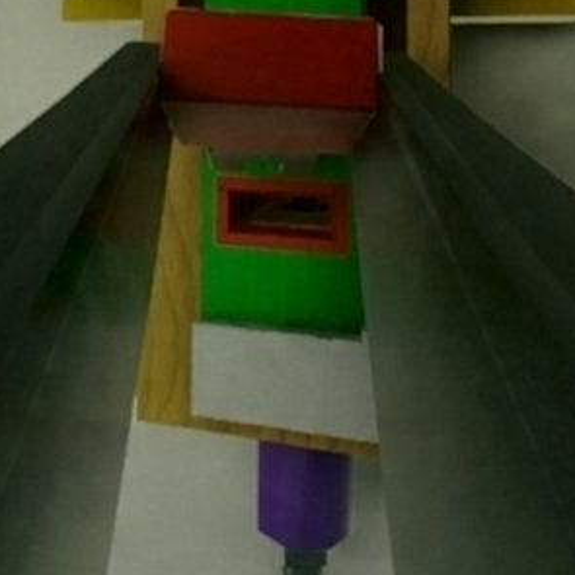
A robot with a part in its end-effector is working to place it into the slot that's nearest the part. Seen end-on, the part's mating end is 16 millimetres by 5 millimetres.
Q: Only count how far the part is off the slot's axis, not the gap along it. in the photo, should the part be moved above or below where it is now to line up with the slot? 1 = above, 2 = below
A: 2

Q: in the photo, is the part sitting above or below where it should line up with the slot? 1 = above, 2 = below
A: 1

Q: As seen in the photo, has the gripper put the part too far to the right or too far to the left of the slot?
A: It has put it too far to the left.

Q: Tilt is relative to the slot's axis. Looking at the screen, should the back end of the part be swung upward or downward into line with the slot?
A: downward

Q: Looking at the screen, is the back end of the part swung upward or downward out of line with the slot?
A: upward

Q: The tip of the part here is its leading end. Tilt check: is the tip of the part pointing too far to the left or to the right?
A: left

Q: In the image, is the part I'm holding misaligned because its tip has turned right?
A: No

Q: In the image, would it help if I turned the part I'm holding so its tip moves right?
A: Yes
